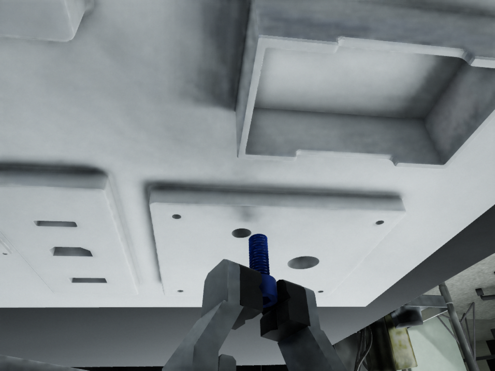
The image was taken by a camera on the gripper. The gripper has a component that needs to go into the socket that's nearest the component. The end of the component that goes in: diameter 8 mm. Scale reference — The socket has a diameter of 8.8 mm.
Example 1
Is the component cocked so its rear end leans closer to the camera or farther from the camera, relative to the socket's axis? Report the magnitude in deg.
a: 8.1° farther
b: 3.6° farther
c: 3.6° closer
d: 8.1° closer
d
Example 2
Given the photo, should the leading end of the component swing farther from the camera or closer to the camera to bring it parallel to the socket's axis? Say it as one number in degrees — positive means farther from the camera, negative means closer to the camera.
-8.1
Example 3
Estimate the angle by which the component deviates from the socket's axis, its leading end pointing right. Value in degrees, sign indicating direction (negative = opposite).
1.0
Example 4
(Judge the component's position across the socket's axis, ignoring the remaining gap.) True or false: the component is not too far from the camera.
True
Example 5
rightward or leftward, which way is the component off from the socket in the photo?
rightward
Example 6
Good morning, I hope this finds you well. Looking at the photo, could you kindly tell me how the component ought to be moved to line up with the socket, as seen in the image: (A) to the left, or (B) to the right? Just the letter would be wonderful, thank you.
A
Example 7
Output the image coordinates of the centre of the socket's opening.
(241, 233)
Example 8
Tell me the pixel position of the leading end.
(257, 238)
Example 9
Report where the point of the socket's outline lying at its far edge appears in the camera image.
(241, 237)
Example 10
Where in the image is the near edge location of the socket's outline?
(240, 228)
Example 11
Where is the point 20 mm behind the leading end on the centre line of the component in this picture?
(260, 281)
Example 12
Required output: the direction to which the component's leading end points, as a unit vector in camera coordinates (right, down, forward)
[-0.02, -0.72, 0.69]
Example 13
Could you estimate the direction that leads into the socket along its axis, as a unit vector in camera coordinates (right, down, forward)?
[-0.04, -0.81, 0.58]
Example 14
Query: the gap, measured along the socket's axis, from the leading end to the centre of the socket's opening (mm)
7.4 mm
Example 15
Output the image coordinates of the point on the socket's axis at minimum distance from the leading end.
(241, 248)
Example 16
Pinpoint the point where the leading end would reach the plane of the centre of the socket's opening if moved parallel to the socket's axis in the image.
(256, 223)
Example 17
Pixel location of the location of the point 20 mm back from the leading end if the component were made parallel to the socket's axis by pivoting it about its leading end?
(260, 284)
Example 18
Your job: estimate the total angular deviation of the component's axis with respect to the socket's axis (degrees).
8.2°
